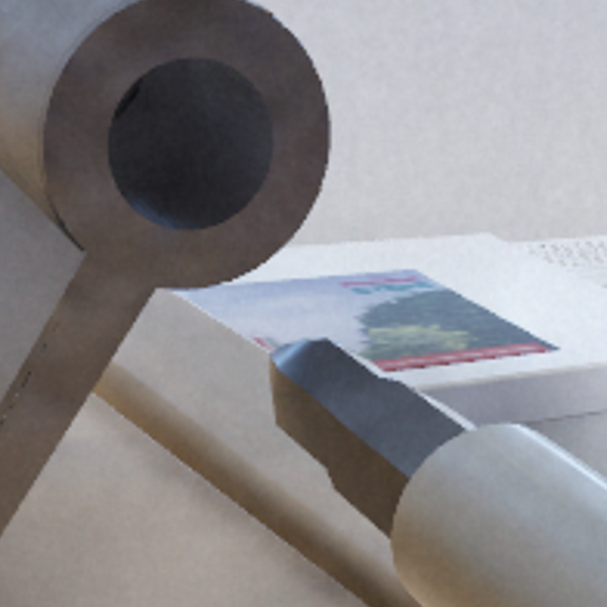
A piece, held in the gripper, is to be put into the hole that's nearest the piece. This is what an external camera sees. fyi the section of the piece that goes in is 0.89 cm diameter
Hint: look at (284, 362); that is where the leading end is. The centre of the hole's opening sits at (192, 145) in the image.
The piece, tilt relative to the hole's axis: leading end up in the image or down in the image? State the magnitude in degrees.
down, 1 degree
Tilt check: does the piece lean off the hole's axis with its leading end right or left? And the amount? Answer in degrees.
left, 1 degree
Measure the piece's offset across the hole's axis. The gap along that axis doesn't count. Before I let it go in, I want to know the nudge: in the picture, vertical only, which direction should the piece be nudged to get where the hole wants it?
Up
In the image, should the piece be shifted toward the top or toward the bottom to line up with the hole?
Toward the top
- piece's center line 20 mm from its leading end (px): (465, 506)
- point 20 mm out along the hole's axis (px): (333, 248)
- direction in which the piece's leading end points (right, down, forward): [-0.49, -0.40, 0.77]
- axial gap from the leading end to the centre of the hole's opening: 14 mm
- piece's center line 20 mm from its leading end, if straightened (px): (458, 518)
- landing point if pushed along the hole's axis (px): (191, 278)
